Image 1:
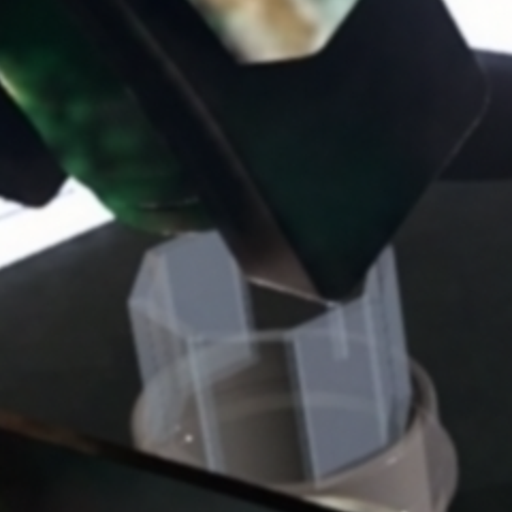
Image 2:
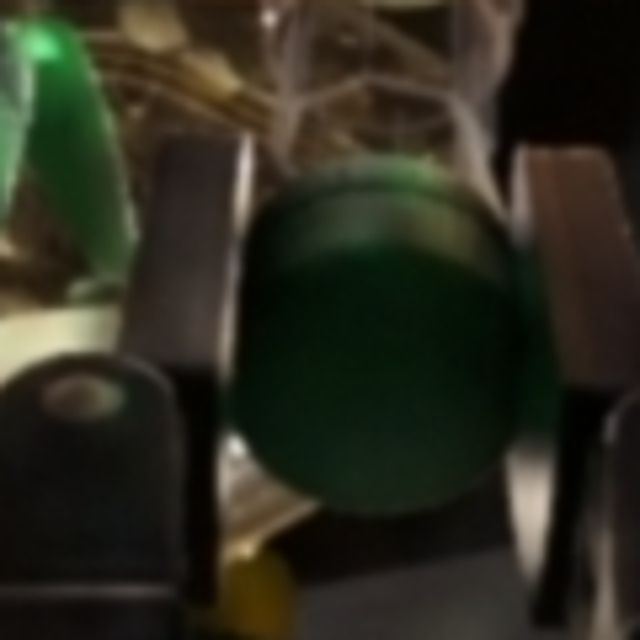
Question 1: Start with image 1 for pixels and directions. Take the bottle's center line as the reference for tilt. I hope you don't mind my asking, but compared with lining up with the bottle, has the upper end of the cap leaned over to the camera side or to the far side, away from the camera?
Camera side
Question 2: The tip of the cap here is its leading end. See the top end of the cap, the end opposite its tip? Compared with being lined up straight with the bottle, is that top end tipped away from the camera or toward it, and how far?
Toward the camera, 17 degrees.
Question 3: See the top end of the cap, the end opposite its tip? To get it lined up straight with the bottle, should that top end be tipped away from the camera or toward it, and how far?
Away from the camera, 17 degrees.
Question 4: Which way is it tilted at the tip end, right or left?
right
